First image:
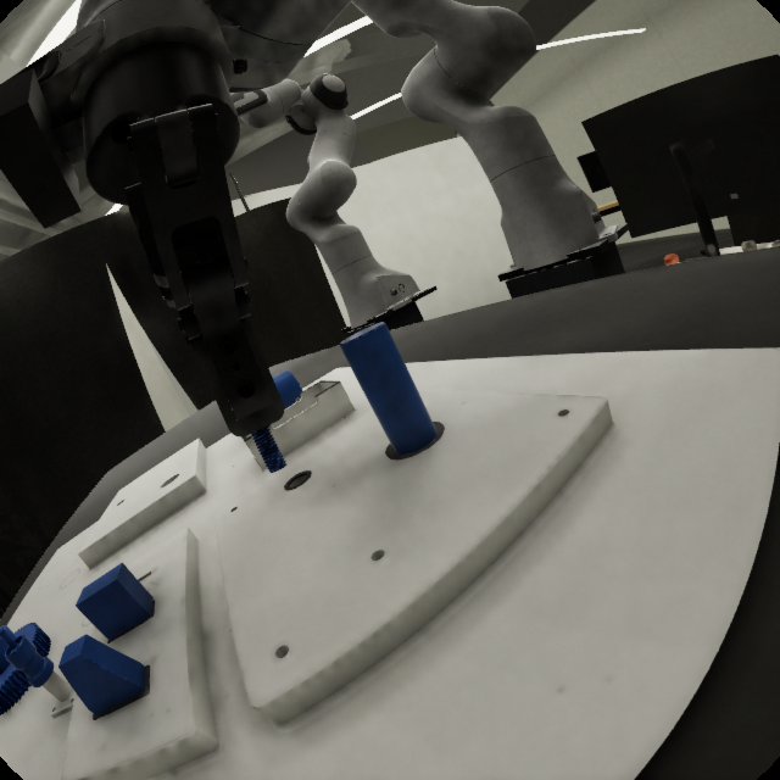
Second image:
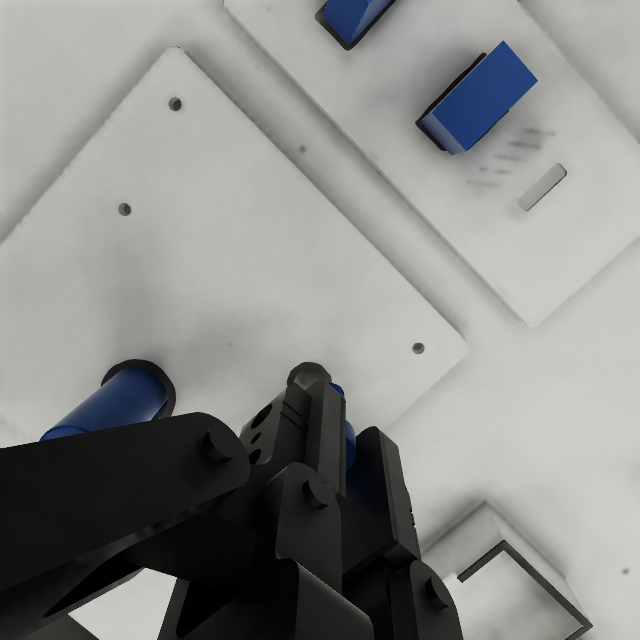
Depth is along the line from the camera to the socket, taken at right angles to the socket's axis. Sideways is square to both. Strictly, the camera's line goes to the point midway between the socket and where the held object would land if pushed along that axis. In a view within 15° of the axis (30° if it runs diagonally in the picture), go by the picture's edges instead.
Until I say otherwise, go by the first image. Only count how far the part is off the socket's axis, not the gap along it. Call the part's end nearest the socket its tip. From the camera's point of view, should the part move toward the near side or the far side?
Toward the near side.
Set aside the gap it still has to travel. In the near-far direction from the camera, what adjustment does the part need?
Move it nearer the camera.
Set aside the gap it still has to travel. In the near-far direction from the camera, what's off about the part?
It's too far from the camera.
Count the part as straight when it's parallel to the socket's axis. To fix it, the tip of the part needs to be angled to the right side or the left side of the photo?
It needs to be angled to the right side.
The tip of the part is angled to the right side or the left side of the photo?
It is angled to the left side.
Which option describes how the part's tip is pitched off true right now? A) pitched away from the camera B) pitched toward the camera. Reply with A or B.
B
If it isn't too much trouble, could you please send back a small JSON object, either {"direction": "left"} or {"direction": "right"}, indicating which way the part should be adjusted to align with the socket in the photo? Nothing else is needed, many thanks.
{"direction": "right"}
